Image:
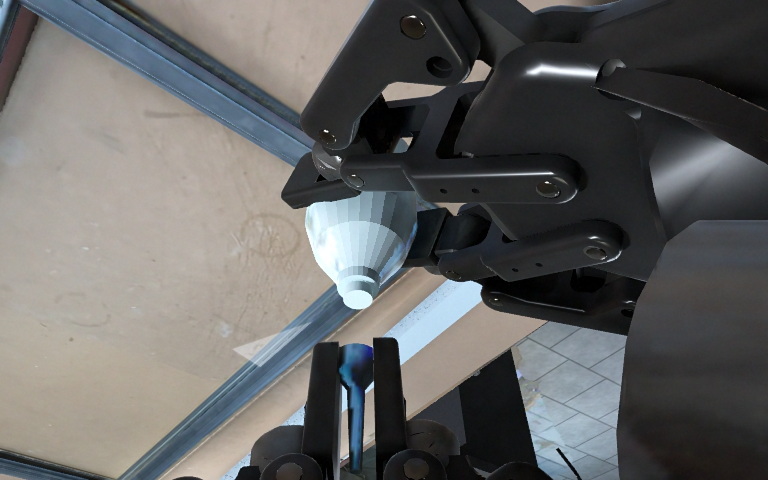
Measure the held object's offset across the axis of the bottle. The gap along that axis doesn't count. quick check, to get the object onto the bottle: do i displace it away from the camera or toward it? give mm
away from the camera, 1.9 mm
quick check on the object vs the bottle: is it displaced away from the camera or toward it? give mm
toward the camera, 1.9 mm
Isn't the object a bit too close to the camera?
Yes
